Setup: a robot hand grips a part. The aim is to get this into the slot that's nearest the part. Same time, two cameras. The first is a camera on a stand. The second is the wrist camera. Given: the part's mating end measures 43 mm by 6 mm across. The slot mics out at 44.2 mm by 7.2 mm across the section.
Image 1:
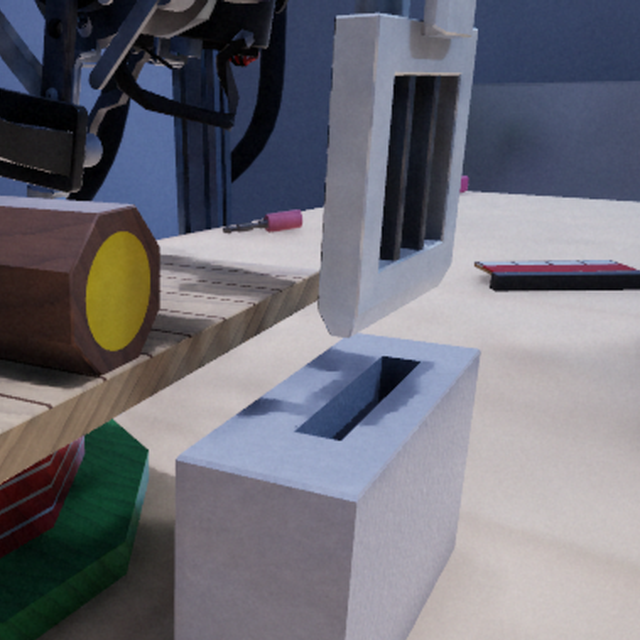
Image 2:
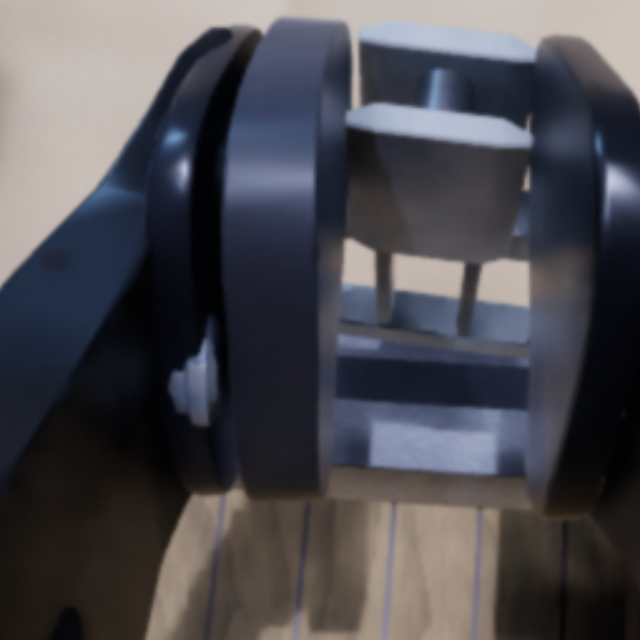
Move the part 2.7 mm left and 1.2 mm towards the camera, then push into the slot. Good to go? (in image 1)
No. Turn the part 4° counterclockwise, as seen from its back end. Then make that move, and guide it straight in.
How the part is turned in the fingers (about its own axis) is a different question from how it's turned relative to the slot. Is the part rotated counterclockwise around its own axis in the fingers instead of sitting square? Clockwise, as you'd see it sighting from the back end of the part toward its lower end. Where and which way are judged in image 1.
no
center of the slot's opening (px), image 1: (364, 392)
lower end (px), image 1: (389, 308)
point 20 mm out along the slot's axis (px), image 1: (374, 273)
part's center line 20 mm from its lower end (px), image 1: (401, 180)
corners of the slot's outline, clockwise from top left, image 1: (293, 431), (382, 355), (421, 361), (341, 441)
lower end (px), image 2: (422, 336)
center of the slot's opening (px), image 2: (431, 383)
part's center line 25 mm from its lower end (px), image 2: (428, 263)
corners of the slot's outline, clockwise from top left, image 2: (293, 351), (572, 369), (572, 412), (288, 394)
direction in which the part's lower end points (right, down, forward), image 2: [-0.01, 0.52, 0.85]
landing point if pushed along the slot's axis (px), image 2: (420, 368)
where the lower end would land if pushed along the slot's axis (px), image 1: (381, 391)
